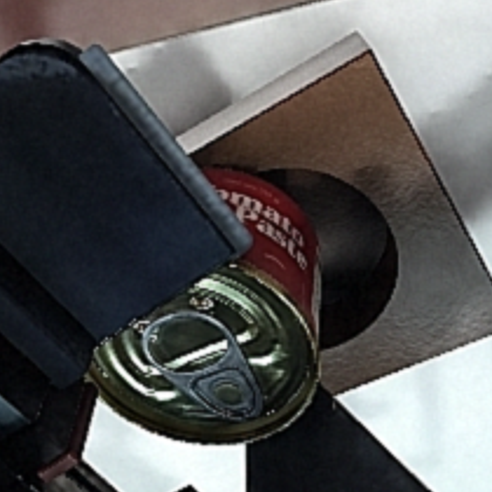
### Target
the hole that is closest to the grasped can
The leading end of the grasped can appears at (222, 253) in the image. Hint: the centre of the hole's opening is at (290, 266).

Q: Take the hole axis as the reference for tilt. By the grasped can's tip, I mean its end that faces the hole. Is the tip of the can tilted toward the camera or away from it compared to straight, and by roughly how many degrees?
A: Toward the camera, 8°

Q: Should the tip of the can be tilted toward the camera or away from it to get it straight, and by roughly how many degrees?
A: Away from the camera, 8°

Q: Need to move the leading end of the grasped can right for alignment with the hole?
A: Yes

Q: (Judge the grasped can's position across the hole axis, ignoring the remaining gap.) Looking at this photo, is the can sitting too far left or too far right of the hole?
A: It's sitting too far left.

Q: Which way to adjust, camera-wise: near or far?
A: Far.

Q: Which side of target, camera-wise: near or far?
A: Near.
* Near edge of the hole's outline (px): (311, 169)
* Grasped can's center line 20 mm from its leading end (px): (206, 302)
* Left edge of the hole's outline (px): (188, 247)
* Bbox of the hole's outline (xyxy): [188, 167, 398, 353]
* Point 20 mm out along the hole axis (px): (288, 306)
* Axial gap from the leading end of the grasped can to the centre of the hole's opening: 3.9 mm
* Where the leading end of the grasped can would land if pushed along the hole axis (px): (224, 247)
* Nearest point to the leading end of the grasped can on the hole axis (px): (290, 273)
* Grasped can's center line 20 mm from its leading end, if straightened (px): (209, 292)
